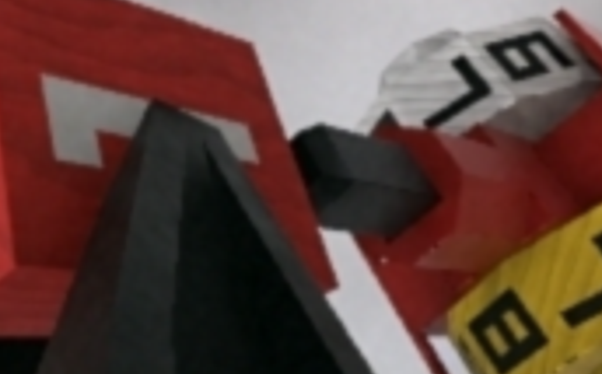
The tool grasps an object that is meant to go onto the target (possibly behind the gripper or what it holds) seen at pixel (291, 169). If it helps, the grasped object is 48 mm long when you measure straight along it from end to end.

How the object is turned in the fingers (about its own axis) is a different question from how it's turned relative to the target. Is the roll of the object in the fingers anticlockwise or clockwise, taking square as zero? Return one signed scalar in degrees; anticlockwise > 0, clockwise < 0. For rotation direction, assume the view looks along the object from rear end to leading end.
-0.6
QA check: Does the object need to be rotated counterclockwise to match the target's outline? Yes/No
Yes
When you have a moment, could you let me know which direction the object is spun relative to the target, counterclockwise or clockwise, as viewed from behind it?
Clockwise
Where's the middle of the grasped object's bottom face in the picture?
[247, 183]
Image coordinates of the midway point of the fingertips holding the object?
[124, 152]
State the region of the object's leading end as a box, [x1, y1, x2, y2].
[176, 42, 341, 336]
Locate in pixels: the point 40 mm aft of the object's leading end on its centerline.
[13, 141]
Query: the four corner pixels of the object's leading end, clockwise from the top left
[176, 105], [253, 42], [341, 287], [240, 336]
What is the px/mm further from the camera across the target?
5.0
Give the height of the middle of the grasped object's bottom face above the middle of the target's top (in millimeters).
7.2 mm
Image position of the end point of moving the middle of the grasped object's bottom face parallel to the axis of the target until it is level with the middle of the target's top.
[279, 189]
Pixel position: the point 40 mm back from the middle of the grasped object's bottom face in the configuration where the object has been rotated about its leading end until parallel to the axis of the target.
[11, 143]
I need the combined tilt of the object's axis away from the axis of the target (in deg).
0.7°
